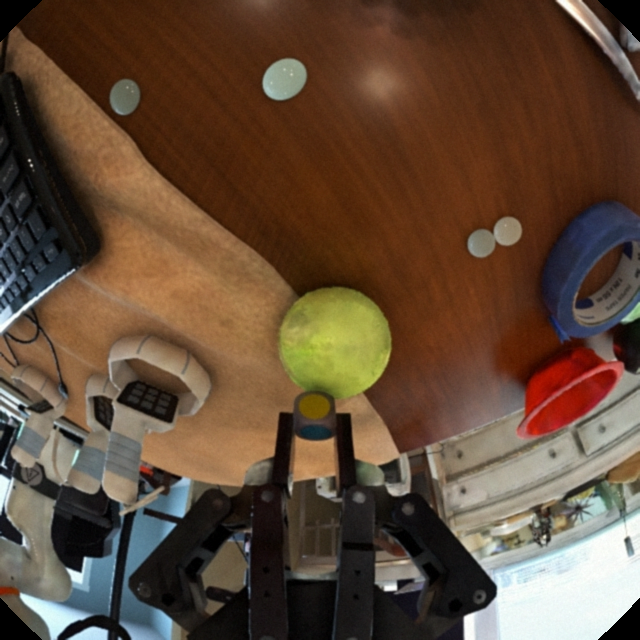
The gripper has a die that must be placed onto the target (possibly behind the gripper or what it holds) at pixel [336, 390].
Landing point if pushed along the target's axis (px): [314, 395]
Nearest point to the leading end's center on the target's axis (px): [336, 395]

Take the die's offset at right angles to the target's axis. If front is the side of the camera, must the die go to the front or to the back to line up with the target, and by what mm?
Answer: To the front, 5.3 mm.
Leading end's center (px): [314, 400]

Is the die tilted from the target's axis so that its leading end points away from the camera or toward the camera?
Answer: Away
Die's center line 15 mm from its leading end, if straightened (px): [314, 426]
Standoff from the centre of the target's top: 3.0 mm
